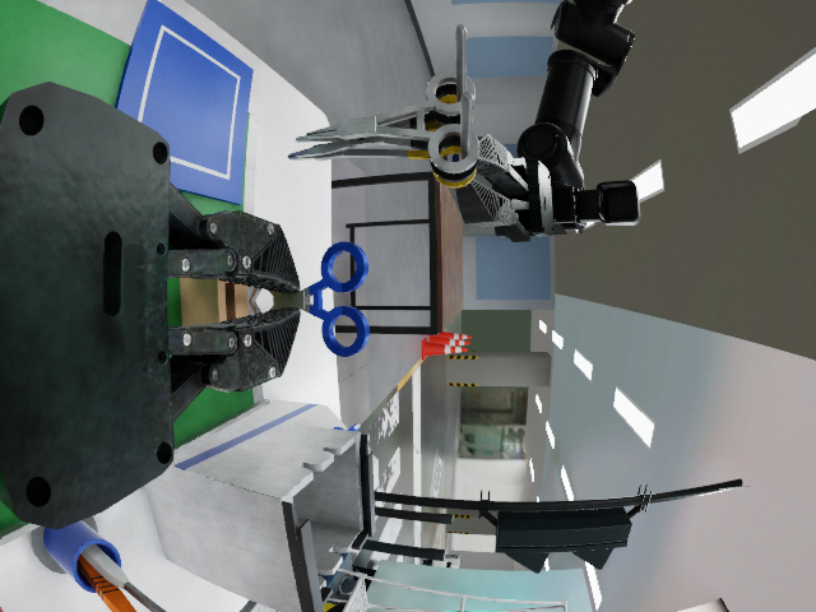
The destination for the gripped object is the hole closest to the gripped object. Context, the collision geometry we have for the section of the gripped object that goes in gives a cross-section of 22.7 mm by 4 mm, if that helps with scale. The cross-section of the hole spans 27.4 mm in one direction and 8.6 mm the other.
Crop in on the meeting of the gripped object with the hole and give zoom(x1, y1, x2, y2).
zoom(170, 190, 350, 370)
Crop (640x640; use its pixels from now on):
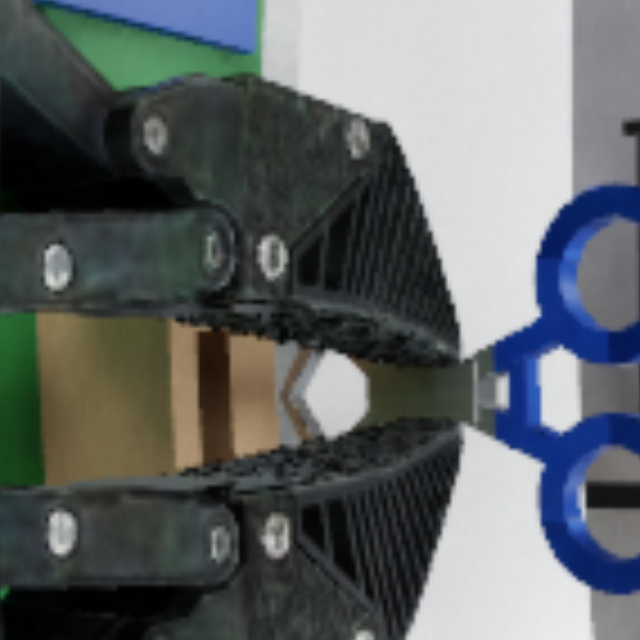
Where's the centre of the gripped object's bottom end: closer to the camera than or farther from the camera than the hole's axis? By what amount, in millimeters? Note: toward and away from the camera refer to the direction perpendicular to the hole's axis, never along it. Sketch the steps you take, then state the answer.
Leading end at (286, 395), hole at (215, 411)
Gap along the axis ≈ 2.7 mm
Pushed straight in, it lands at (275, 396)
Its miss has a component of 59.7 px farther from the camera
Scale that way ≈ 3.56 px/mm
Offset = 59.7 / 3.56 = 16.8 mm
So: Farther, 16.8 mm
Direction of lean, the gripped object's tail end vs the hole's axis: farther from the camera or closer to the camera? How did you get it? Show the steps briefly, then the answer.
Leading end at (286, 395)
50 mm back along its center line: (514, 391)
If it were straight, that would be at (532, 391)
The difference has a component of 16.1 px closer to the camera
At about 2.86 px/mm, that's 16.1 / 2.86 = 5.6 mm
Its tail end leans asin(5.6 / 50) = 6° that way, so its leading end points farther from the camera
So: Closer
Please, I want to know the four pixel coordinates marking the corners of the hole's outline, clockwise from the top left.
(195, 329), (228, 329), (236, 490), (204, 496)
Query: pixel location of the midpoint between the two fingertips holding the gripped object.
(423, 392)
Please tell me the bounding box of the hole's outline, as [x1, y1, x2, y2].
[195, 329, 236, 496]
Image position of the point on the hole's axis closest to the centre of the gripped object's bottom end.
(227, 411)
